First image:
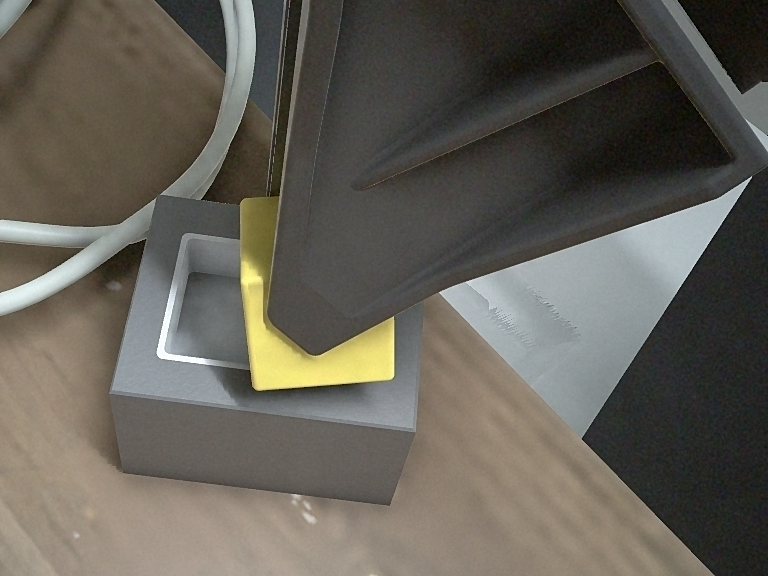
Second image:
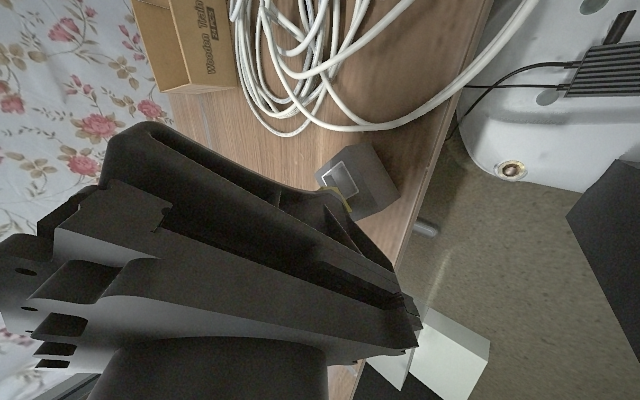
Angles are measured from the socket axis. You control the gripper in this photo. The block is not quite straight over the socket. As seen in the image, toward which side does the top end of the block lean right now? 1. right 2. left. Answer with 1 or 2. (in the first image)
2
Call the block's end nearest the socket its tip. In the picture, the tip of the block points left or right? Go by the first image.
right
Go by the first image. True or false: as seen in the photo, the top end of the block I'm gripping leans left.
True
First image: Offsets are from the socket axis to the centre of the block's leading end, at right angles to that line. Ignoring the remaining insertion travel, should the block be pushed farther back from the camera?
Yes.
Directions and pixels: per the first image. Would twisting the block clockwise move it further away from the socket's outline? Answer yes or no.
No
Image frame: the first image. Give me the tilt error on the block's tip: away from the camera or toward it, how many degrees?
Toward the camera, 19°
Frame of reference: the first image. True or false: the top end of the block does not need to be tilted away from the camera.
True
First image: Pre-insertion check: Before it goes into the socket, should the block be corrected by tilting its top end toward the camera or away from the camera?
Its top end should be tilted 19° toward the camera.
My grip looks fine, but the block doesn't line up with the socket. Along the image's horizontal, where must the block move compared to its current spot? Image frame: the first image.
To the left of it.
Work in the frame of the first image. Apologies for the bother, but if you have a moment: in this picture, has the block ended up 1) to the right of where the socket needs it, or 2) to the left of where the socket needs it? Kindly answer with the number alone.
1
